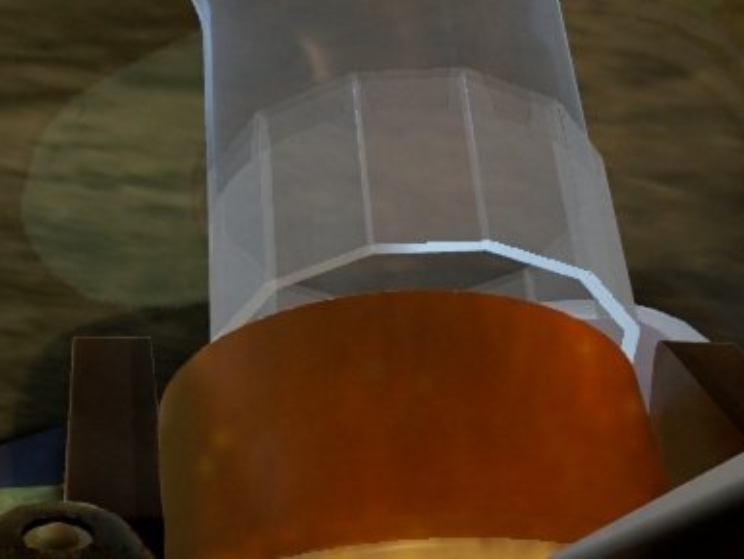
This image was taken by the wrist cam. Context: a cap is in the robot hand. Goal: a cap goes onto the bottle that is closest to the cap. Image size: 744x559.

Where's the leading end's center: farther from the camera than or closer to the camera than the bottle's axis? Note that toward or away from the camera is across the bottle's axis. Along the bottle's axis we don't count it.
Farther

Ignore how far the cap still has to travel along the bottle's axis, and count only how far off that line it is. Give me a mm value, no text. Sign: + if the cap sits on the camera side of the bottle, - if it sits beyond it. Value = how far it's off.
-1.8

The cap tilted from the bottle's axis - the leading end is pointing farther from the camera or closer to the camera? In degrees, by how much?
4 degrees closer

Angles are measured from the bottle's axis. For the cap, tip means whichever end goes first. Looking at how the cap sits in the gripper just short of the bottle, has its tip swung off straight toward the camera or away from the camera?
Its tip has swung 4° toward the camera.

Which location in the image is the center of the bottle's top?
[423, 364]

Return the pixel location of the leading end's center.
[395, 409]

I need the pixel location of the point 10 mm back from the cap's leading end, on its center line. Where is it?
[407, 510]

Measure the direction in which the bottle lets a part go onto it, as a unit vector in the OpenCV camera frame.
[0.02, -0.72, 0.70]

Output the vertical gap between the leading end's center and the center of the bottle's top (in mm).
3.5

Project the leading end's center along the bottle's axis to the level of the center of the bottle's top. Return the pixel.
[392, 377]

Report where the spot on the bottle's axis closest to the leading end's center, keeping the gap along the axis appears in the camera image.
[426, 397]

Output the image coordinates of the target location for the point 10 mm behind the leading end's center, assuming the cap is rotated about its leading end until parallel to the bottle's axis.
[405, 506]
